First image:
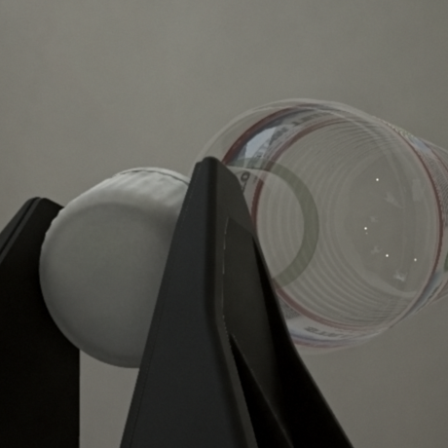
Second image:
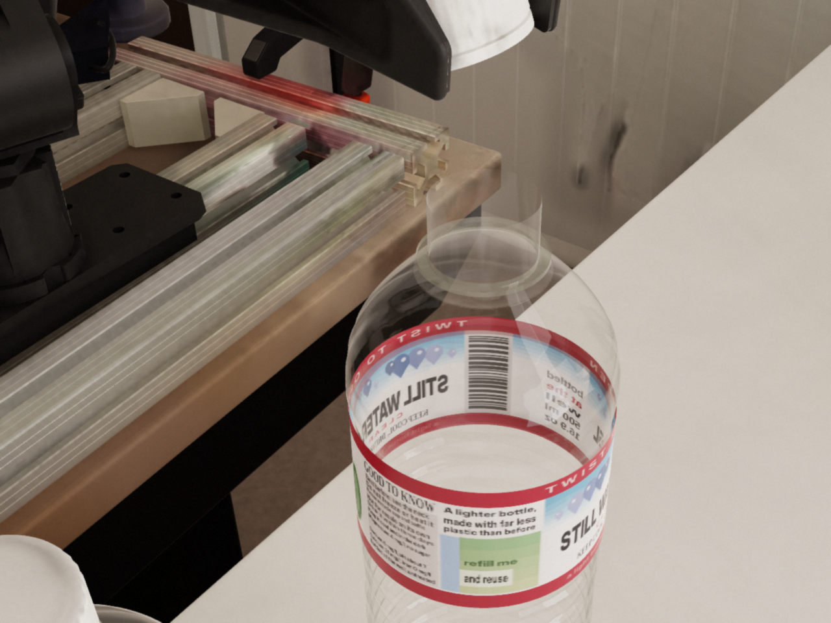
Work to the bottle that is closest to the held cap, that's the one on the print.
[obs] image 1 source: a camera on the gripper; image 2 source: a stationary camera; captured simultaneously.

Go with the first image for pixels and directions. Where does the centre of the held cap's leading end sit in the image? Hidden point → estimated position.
(152, 252)

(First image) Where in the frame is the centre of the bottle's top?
(251, 225)

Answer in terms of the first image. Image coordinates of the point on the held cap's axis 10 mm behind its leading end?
(132, 271)

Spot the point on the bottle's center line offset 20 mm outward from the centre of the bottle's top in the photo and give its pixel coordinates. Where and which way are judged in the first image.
(211, 226)

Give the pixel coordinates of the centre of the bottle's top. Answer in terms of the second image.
(483, 251)

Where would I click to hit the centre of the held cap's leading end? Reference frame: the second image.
(463, 43)

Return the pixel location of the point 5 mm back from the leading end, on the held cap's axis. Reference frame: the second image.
(456, 19)

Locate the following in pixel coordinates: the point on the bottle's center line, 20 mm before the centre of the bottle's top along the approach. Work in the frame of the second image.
(483, 171)

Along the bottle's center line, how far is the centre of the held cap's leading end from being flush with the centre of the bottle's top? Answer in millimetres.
47.3 mm

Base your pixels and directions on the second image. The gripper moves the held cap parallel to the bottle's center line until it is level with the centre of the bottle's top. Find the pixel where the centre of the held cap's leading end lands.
(465, 246)

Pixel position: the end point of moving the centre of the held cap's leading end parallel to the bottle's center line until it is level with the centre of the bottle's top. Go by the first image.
(260, 243)

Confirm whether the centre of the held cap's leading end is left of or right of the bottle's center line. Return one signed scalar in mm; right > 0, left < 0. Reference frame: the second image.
-4.0

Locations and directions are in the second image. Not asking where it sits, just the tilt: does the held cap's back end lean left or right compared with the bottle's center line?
left

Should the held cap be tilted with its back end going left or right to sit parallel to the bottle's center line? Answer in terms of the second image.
right

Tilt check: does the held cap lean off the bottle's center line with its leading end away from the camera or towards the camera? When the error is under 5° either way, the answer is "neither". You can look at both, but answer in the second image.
towards

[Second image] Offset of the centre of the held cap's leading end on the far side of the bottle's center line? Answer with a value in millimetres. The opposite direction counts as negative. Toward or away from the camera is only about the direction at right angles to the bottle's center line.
2.1

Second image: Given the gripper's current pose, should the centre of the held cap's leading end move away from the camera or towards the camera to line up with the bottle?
towards

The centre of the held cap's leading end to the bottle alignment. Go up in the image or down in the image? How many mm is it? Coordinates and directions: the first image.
up, 4.1 mm

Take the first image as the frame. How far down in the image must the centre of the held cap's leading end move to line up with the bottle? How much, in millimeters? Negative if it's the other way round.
-4.1

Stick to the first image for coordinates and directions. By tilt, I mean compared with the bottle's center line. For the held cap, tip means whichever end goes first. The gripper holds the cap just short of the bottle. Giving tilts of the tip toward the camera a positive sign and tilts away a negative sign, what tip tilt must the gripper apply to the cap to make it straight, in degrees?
+10°

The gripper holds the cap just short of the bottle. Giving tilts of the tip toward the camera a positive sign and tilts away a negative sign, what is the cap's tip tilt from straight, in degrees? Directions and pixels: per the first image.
-10°
